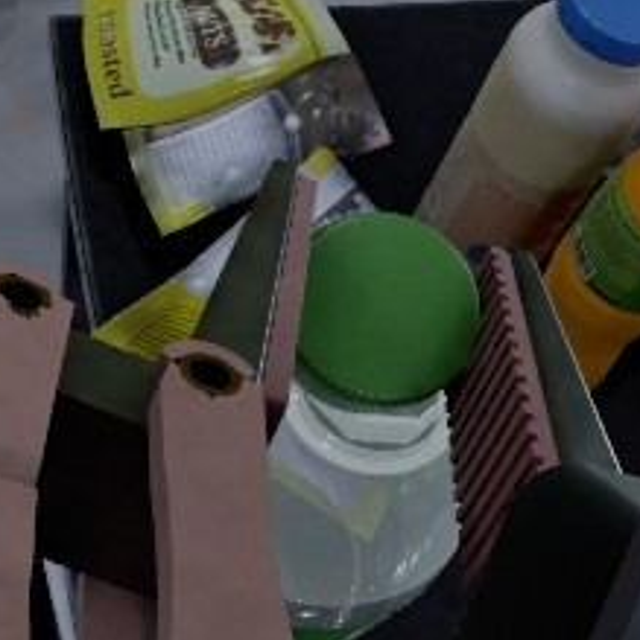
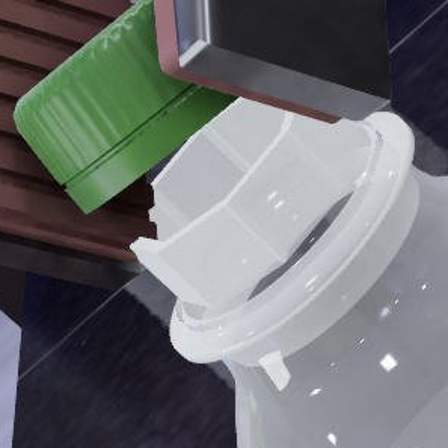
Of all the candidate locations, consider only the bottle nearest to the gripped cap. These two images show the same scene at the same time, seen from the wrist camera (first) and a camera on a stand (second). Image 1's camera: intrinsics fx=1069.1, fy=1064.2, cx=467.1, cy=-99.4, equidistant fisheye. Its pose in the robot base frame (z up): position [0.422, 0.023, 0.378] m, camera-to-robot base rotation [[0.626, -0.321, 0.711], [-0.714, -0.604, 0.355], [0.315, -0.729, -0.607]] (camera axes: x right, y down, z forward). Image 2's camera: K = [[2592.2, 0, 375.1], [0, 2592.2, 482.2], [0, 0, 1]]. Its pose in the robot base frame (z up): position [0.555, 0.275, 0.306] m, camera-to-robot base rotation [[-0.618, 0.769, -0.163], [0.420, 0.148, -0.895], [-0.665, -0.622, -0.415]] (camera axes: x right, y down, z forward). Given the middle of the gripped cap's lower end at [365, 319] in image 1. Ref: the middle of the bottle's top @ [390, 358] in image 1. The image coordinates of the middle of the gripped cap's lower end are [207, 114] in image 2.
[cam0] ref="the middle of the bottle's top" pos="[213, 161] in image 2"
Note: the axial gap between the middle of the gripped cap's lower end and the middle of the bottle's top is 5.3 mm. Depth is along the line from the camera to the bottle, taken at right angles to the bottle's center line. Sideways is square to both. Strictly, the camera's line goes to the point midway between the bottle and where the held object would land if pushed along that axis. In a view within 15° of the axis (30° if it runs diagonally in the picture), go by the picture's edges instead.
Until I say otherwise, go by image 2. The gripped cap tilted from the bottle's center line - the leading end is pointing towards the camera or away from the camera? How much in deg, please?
14° towards

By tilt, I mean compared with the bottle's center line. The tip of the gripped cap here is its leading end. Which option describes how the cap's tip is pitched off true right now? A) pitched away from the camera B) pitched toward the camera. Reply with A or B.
B

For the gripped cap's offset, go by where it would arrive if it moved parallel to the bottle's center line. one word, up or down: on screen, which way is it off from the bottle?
up

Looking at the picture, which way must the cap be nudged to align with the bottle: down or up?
Down

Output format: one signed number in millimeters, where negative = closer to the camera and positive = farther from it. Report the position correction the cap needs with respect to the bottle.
6

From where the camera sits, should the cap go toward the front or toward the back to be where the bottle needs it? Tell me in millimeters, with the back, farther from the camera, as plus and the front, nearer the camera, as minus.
+6 mm

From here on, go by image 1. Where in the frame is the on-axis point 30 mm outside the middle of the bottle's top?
[451, 265]

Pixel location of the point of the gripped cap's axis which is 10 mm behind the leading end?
[383, 307]

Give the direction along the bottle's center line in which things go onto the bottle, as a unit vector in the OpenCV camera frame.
[-0.32, 0.73, 0.61]

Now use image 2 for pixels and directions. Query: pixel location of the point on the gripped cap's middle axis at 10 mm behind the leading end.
[138, 28]

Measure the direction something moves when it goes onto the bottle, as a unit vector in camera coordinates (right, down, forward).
[0.66, 0.62, 0.41]

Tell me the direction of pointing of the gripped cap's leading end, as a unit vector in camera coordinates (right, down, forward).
[0.62, 0.76, 0.19]

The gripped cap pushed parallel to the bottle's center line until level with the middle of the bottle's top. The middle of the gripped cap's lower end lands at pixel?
[247, 153]

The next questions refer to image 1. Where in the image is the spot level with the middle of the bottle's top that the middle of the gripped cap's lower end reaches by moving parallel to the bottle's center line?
[356, 334]

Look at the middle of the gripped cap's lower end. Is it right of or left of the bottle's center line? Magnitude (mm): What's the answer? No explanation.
6 mm left

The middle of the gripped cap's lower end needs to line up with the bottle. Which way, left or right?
right
